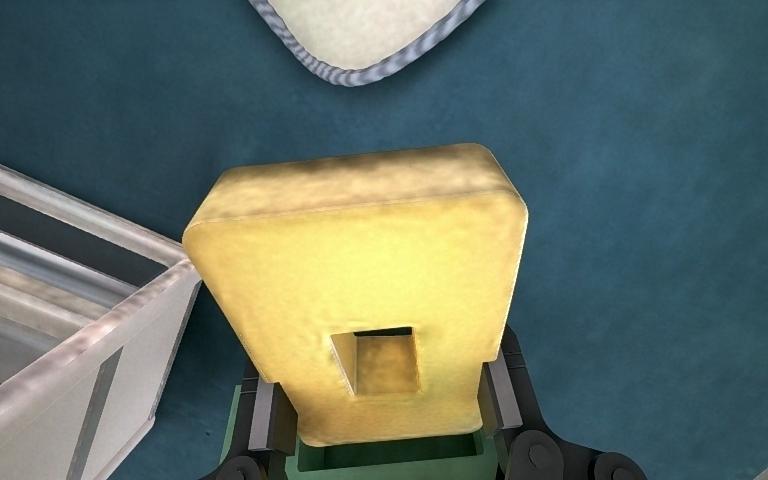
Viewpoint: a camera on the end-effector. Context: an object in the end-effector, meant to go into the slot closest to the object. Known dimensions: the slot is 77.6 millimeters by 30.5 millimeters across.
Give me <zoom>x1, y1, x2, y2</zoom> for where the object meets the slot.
<zoom>160, 30, 610, 480</zoom>
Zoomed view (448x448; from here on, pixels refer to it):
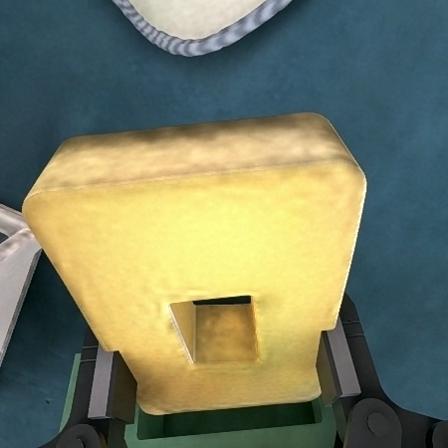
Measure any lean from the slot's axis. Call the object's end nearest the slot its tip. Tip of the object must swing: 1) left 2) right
2
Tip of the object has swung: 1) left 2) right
1
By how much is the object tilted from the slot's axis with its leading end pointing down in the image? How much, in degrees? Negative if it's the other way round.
11
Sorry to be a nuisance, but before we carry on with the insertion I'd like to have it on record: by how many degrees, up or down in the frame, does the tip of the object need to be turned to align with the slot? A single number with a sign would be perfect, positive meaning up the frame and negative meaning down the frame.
+11°
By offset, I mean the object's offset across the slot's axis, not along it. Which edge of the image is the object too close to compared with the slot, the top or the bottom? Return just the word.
top
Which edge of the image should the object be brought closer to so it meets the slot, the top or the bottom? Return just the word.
bottom
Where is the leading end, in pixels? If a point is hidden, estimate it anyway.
(230, 378)
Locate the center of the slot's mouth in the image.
(225, 390)
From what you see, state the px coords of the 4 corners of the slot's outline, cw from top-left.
(142, 363), (306, 345), (323, 422), (136, 440)
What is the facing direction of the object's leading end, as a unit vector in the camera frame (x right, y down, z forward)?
[0.09, 0.77, 0.64]
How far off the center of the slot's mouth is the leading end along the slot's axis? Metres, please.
Hard to tell from nearly end-on: probably 0.0000 to 0.0080 m. A look from the side would settle it.
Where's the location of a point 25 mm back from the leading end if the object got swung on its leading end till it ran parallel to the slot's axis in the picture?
(221, 362)
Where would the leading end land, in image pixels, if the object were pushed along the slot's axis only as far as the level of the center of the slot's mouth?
(232, 381)
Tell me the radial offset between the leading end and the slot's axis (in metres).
0.0047
